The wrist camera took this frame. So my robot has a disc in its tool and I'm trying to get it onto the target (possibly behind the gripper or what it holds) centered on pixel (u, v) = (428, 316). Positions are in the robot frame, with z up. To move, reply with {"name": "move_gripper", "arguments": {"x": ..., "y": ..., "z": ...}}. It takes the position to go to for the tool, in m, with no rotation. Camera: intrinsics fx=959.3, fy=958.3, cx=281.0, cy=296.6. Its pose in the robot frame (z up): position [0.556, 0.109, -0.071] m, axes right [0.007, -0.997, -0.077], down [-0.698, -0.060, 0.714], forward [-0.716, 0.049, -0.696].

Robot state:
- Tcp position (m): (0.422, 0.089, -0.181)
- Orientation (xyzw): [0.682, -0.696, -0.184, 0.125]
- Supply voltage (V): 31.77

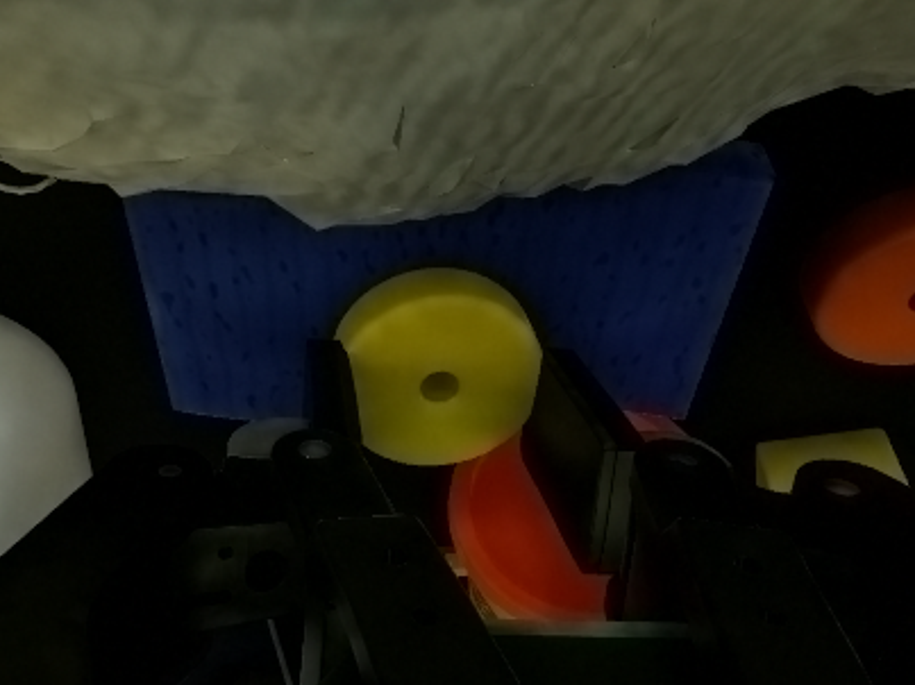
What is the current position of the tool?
(0.422, 0.089, -0.181)
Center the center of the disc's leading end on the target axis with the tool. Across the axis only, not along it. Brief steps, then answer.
Now at (0.422, 0.089, -0.181)
Move by (0.002, 0.000, 0.000)
x: 0.422 + 0.002 = 0.424
y: 0.089 + 0.000 = 0.089
z: -0.181 + 0.000 = -0.181
Final answer: {"name": "move_gripper", "arguments": {"x": 0.424, "y": 0.089, "z": -0.181}}
